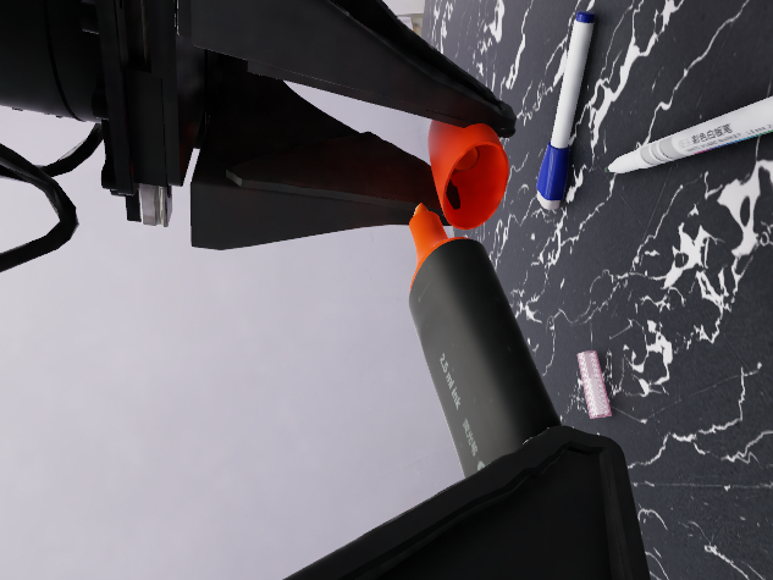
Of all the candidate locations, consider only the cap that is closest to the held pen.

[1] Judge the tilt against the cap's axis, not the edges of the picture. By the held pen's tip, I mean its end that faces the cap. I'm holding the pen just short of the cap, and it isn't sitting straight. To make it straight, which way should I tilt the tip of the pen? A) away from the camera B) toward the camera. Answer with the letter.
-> A
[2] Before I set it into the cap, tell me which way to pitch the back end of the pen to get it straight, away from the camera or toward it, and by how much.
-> Toward the camera by 8°
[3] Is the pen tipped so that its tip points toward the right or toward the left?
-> Its tip points toward the left.
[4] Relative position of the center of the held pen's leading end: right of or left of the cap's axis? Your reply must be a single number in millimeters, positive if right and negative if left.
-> -15.6
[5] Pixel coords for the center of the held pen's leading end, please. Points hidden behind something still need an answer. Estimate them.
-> (418, 206)
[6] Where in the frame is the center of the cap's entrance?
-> (475, 188)
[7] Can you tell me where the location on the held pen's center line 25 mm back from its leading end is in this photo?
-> (444, 276)
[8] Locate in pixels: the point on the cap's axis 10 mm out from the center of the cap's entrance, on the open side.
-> (483, 209)
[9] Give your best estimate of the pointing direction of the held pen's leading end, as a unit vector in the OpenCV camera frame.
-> [-0.28, -0.76, 0.58]
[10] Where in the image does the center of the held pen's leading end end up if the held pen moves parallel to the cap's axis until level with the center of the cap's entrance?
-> (416, 200)
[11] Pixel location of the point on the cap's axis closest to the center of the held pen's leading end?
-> (477, 194)
